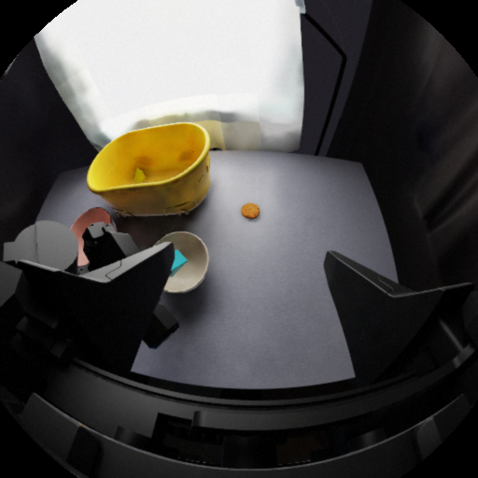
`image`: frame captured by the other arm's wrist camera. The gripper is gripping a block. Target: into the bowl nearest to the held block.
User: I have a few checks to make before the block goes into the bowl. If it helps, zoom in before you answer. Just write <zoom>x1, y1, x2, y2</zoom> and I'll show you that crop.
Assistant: <zoom>120, 200, 240, 320</zoom>
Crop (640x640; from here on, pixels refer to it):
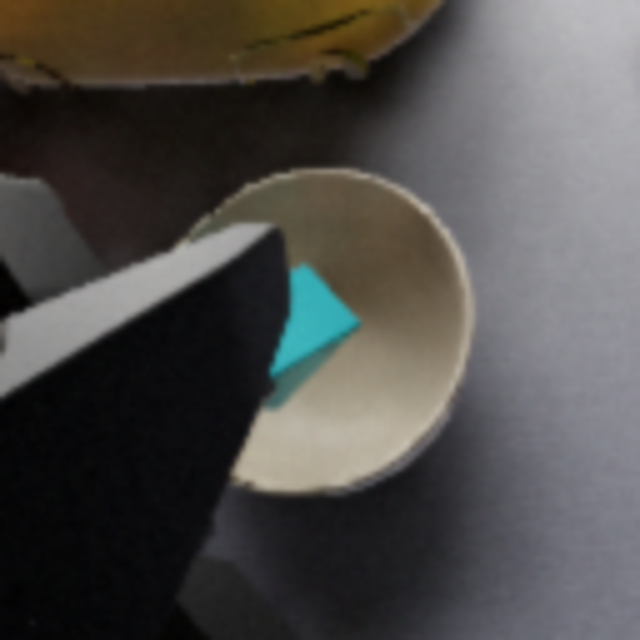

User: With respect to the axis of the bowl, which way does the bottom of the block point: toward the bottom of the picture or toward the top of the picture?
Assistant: Up

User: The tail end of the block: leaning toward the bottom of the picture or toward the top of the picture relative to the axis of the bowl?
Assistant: Down

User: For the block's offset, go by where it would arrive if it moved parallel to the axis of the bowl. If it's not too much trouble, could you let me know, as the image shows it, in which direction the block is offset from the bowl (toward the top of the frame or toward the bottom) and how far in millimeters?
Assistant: Toward the bottom of the frame, 8.4 mm
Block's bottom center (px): (291, 338)
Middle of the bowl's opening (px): (300, 323)
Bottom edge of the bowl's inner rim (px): (283, 489)
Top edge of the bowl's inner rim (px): (320, 173)
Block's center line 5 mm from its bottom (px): (286, 336)
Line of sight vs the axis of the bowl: 27°
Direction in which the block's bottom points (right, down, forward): [0.00, 0.25, 0.97]

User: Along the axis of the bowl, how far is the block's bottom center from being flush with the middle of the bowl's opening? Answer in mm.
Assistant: Unclear from this far: roughly 0 to 31 mm. A closer look would settle it.
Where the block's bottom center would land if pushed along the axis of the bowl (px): (300, 347)
